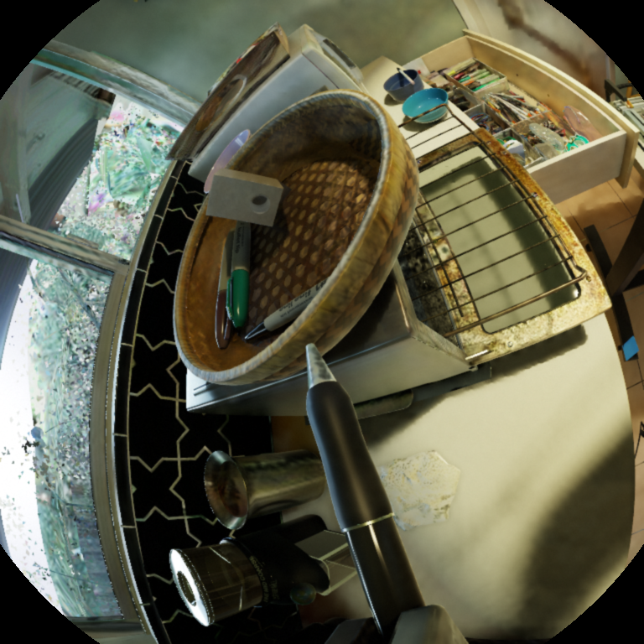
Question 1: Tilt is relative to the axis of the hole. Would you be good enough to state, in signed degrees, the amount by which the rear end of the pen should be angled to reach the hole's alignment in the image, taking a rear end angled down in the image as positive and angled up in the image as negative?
-7°
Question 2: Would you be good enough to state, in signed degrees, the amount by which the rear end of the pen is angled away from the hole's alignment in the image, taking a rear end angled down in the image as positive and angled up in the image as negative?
+7°
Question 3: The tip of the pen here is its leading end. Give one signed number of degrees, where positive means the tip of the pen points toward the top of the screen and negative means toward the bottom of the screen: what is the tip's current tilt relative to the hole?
7
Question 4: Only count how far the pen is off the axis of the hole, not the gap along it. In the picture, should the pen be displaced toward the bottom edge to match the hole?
No
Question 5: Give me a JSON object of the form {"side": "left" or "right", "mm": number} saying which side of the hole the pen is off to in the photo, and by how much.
{"side": "right", "mm": 7.1}
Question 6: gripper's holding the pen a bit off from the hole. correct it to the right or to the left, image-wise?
to the left
